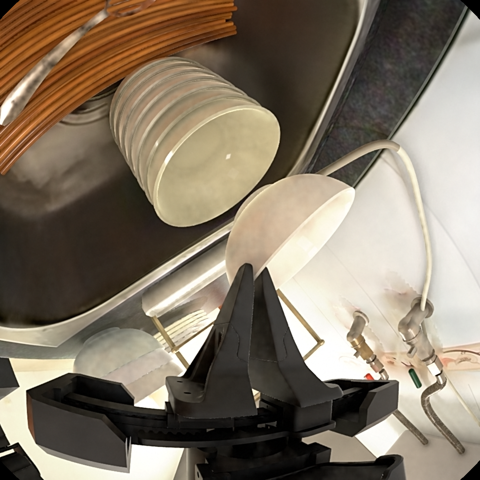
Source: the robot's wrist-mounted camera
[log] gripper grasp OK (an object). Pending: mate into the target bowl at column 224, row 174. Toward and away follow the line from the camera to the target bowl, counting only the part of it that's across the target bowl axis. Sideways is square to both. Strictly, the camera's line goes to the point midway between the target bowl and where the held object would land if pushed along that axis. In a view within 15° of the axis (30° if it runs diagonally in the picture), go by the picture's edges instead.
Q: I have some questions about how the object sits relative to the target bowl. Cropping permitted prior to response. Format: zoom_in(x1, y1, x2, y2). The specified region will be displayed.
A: zoom_in(120, 70, 360, 310)
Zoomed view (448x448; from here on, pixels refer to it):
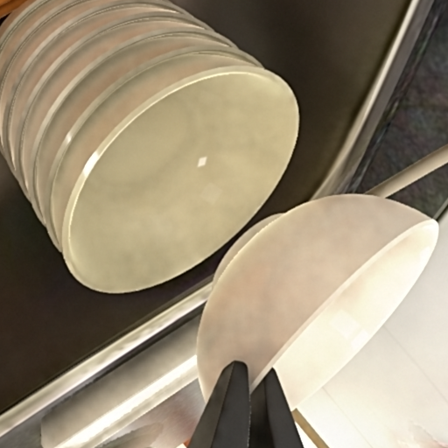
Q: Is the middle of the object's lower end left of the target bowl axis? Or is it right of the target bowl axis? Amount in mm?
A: right, 0.4 mm
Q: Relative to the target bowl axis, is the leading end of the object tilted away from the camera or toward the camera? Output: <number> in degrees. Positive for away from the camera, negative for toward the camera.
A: +6.1
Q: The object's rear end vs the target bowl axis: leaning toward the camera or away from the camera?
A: toward
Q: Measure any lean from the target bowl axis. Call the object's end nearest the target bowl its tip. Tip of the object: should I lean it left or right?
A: Right.
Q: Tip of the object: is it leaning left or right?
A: Left.
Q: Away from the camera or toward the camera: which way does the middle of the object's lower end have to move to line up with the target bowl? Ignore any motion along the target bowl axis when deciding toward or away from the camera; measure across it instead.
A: toward
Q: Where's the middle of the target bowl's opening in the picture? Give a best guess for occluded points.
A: (194,194)
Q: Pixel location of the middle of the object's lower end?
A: (257,260)
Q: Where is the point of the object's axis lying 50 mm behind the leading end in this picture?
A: (341,341)
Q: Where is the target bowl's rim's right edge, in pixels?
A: (292,107)
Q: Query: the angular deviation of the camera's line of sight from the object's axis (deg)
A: 64.5°
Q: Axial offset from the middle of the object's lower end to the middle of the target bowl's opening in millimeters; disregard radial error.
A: 30.7 mm
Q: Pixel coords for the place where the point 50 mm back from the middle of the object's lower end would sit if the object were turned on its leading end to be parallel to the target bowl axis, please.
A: (335,348)
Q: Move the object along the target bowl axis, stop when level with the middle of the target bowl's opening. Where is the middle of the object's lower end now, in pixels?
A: (213,213)
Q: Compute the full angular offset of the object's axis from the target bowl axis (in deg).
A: 7.2°
